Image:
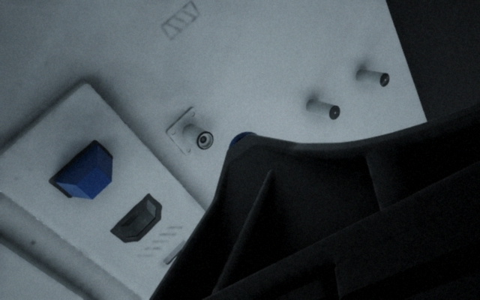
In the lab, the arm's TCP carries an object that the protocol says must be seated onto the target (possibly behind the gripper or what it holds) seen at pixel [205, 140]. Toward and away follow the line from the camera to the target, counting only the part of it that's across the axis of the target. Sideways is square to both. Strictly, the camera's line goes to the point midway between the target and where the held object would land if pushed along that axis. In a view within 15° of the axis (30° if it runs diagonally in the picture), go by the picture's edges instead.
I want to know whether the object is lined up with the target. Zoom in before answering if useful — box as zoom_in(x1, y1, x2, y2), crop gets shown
zoom_in(170, 70, 280, 180)
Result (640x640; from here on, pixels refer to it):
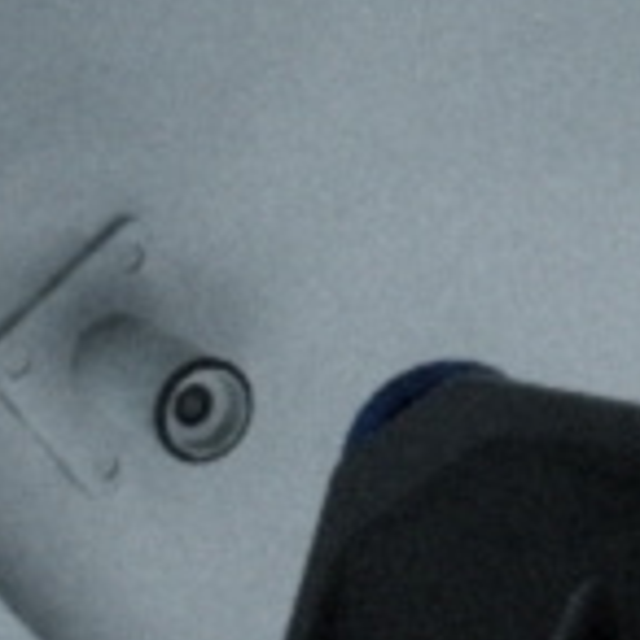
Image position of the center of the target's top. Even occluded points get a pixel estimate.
(206, 412)
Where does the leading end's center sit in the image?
(440, 456)
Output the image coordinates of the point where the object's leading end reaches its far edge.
(519, 503)
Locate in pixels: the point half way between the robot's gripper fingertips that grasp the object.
(490, 477)
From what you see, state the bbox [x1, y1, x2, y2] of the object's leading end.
[337, 356, 539, 553]
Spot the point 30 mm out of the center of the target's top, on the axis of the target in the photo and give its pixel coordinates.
(418, 531)
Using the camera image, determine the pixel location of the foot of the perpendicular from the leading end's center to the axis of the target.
(407, 524)
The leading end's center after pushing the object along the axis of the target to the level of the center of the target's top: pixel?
(235, 353)
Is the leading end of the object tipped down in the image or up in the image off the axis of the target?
up
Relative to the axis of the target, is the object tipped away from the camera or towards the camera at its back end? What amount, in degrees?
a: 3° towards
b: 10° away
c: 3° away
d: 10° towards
d
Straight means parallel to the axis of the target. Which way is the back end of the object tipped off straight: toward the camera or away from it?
The back end is tipped toward the camera.
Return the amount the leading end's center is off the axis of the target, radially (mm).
5 mm
